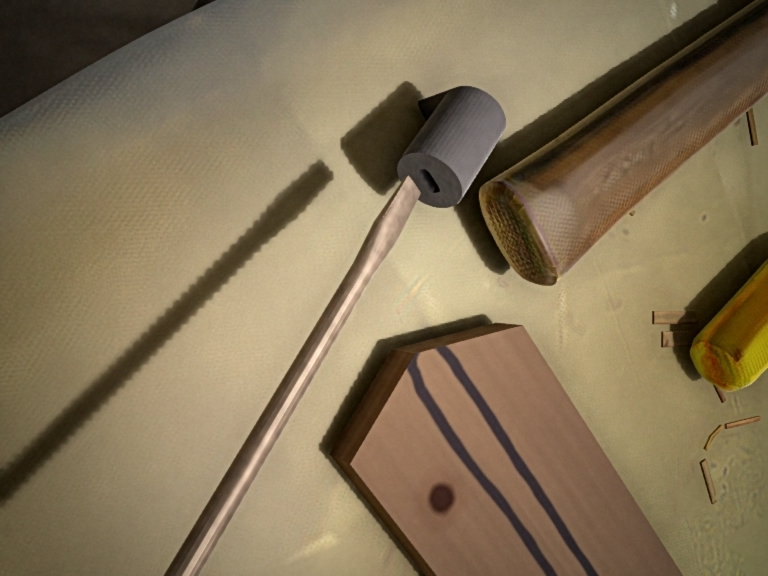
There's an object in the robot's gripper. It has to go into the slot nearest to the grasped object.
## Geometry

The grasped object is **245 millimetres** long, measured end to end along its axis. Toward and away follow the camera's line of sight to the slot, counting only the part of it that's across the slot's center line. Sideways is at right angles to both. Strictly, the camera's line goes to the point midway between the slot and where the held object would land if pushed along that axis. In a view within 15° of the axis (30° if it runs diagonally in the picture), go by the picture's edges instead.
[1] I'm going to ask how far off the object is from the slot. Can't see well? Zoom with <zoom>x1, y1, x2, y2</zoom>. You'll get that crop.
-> <zoom>310, 100, 470, 260</zoom>
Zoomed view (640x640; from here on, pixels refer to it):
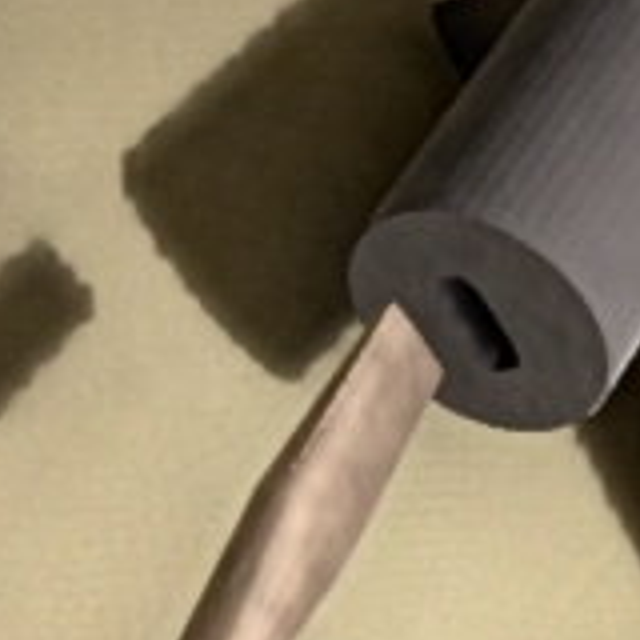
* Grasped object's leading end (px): (413, 339)
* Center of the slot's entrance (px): (477, 324)
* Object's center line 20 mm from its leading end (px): (289, 546)
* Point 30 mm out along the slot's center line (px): (279, 618)
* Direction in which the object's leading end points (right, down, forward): [0.42, -0.74, 0.52]
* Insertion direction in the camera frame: [0.47, -0.72, 0.51]
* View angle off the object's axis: 51.1°
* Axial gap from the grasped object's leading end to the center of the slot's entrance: 10 mm
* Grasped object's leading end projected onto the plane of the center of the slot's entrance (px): (475, 248)
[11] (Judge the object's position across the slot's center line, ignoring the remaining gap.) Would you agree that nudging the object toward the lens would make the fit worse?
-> Yes
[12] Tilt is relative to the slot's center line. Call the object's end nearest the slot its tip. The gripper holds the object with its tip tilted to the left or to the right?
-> The tip is tilted to the left.
